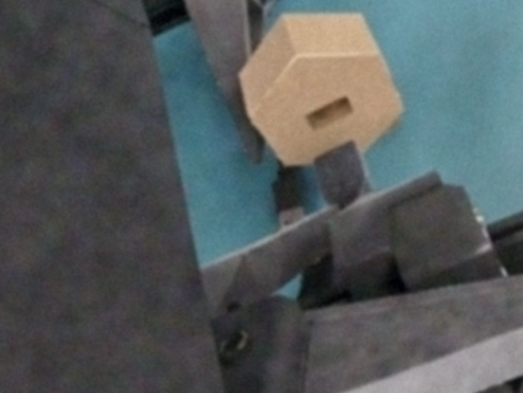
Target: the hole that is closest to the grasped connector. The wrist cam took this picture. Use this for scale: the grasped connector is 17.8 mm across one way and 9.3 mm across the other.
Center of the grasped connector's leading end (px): [337, 156]
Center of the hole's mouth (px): [329, 113]
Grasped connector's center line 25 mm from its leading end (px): [350, 199]
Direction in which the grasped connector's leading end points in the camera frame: [-0.18, -0.62, 0.76]
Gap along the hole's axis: 22 mm
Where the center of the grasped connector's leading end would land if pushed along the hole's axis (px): [323, 119]
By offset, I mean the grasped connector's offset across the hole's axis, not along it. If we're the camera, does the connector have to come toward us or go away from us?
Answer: toward us
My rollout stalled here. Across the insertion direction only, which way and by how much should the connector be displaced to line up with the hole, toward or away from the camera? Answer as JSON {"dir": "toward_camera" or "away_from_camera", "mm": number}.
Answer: {"dir": "toward_camera", "mm": 2}
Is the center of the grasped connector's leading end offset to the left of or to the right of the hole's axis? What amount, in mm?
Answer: Left, 3 mm
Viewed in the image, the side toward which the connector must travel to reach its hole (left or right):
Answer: Right
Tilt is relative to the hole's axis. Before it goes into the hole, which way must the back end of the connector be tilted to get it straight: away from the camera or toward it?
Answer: The back end must be tilted 8.5° away from the camera.
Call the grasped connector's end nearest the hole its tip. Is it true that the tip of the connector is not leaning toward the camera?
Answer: Yes
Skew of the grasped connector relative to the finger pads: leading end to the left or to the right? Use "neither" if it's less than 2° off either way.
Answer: Left
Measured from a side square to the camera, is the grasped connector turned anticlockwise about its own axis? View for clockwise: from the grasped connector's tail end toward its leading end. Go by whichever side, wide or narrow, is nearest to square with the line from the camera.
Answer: Yes
